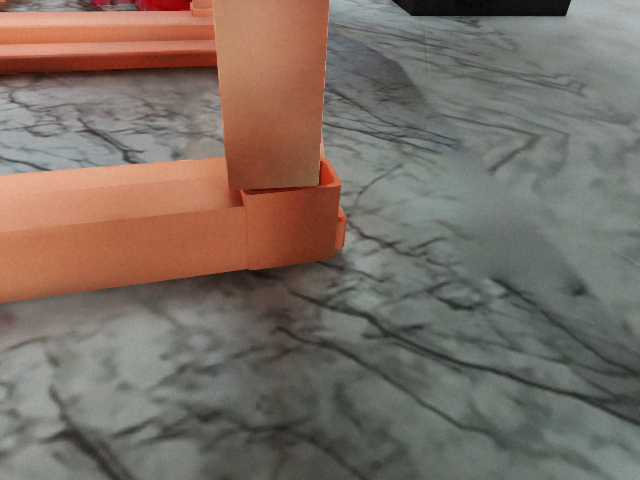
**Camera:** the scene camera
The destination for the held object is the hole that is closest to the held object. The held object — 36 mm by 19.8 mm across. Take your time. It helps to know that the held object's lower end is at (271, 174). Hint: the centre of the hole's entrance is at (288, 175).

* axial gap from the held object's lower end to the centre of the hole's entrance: 2.3 mm
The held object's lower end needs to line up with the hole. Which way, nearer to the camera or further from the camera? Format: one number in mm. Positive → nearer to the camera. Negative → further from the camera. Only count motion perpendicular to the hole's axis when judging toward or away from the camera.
-3.5
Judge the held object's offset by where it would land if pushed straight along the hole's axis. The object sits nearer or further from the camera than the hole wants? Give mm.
Nearer, 3.5 mm.
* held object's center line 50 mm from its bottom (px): (270, 50)
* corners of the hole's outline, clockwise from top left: (240, 166), (324, 159), (337, 183), (248, 192)
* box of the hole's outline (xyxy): [240, 159, 337, 192]
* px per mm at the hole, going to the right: 2.4
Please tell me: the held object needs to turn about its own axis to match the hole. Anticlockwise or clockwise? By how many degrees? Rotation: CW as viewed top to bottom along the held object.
anticlockwise, 6°
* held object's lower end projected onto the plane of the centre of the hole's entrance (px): (271, 179)
